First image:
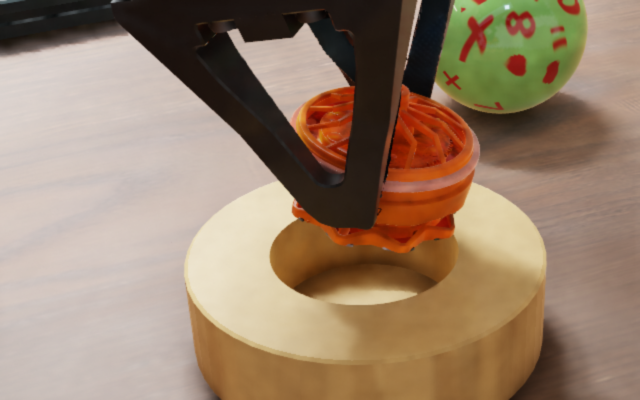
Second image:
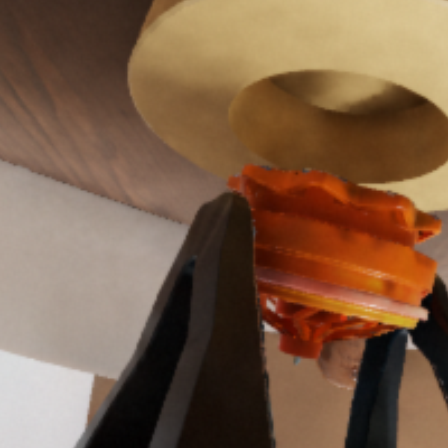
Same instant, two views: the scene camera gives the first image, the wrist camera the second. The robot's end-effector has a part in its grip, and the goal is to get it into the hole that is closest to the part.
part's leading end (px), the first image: (373, 201)
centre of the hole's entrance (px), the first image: (363, 249)
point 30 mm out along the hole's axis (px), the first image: (359, 157)
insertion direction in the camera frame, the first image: [0.06, 0.86, 0.50]
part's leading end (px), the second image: (334, 201)
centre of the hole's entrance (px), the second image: (341, 137)
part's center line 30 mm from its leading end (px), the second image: (303, 330)
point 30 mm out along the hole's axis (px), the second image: (323, 262)
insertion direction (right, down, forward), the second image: [0.12, -0.92, 0.39]
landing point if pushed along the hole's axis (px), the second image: (342, 145)
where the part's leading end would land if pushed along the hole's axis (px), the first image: (375, 246)

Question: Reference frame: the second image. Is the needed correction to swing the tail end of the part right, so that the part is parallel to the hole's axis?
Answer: yes

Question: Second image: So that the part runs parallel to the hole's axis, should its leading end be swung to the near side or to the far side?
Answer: far side

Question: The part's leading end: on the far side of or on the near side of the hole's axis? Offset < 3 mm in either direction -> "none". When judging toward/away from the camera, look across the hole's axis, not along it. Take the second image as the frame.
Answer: far side

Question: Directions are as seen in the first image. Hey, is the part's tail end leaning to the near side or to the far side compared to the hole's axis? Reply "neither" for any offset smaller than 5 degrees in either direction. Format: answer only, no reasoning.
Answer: neither

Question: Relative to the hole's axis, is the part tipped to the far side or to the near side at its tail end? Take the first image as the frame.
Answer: near side
